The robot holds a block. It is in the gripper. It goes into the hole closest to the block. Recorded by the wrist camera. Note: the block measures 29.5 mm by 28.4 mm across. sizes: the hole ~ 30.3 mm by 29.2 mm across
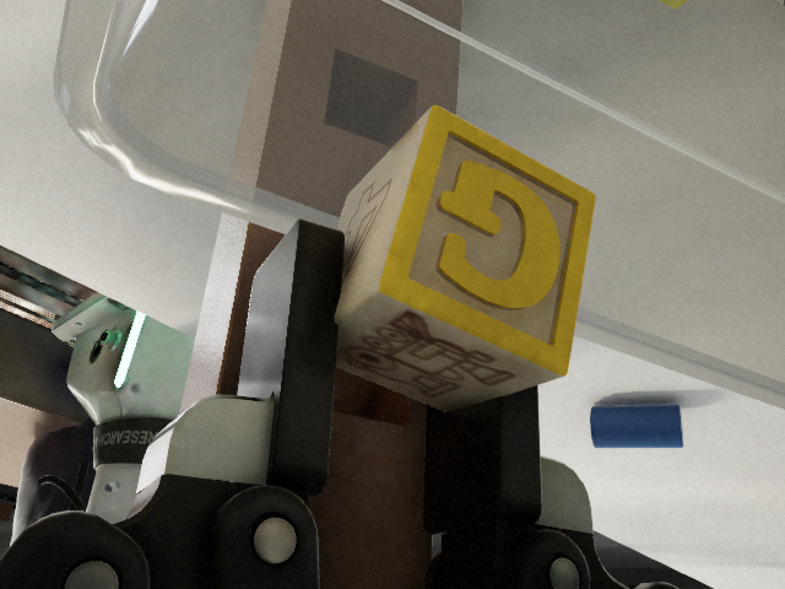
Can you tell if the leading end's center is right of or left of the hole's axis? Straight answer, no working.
Right
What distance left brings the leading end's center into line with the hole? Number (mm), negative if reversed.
1
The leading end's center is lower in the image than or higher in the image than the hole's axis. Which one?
Lower
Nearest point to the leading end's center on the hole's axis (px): (390, 295)
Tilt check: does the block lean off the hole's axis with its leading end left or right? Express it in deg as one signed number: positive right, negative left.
-1
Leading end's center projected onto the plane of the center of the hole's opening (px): (352, 340)
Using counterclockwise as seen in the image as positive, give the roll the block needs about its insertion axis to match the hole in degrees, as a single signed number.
9
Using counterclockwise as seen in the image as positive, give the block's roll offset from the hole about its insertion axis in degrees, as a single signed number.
-9
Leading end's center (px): (397, 302)
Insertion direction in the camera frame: [-0.42, 0.36, 0.83]
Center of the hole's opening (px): (346, 334)
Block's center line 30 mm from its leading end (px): (499, 238)
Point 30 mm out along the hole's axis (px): (417, 272)
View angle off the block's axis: 32°
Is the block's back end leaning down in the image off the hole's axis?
Yes
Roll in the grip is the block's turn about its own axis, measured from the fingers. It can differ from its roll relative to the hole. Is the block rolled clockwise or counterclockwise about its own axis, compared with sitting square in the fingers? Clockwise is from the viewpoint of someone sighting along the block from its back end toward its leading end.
Clockwise
